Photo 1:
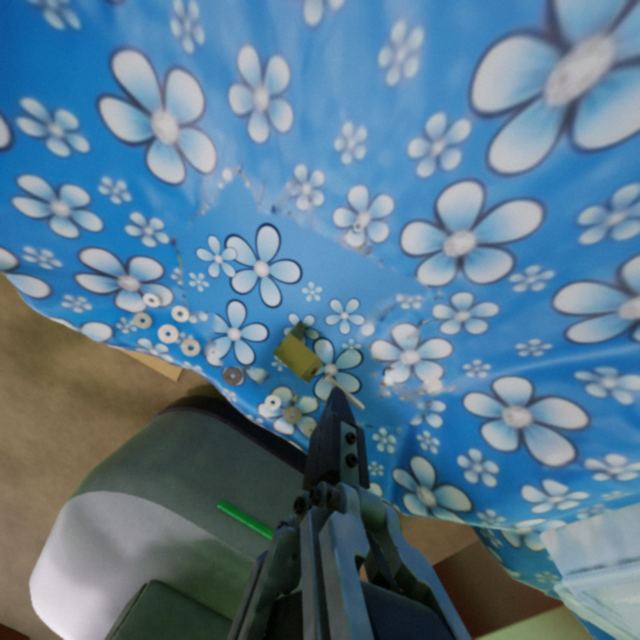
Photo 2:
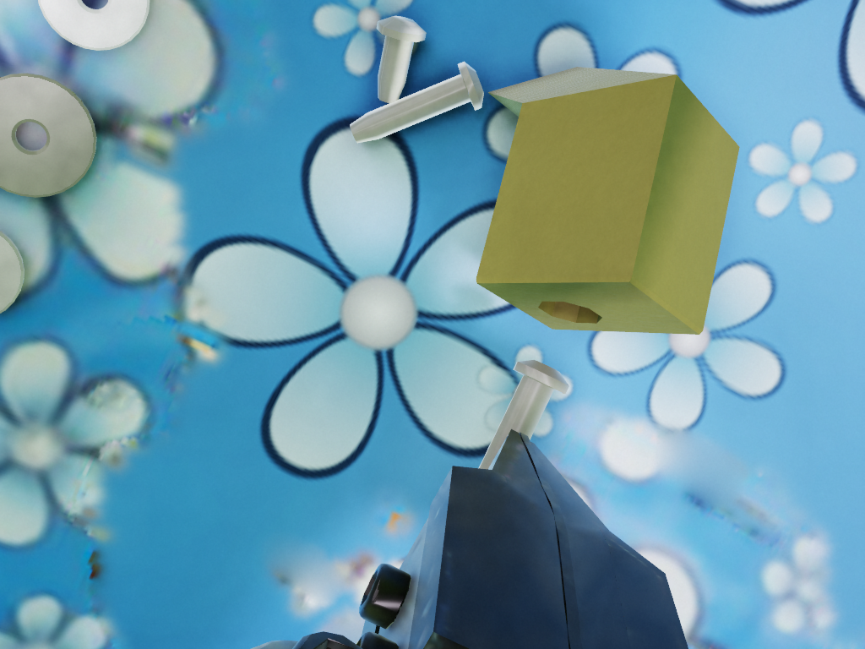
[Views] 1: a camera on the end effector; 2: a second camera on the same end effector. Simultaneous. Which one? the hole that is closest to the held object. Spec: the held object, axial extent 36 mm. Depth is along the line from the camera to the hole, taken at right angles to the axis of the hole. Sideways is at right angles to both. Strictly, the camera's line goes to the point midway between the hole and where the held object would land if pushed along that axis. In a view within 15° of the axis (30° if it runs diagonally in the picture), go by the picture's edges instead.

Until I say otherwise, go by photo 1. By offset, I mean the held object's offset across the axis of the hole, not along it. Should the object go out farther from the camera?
No
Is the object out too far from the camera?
Yes
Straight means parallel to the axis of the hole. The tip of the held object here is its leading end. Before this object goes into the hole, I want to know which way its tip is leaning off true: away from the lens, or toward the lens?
Toward the lens
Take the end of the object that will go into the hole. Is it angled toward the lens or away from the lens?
Toward the lens
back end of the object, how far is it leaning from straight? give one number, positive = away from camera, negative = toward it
+16°
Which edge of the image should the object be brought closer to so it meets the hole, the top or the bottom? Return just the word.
bottom
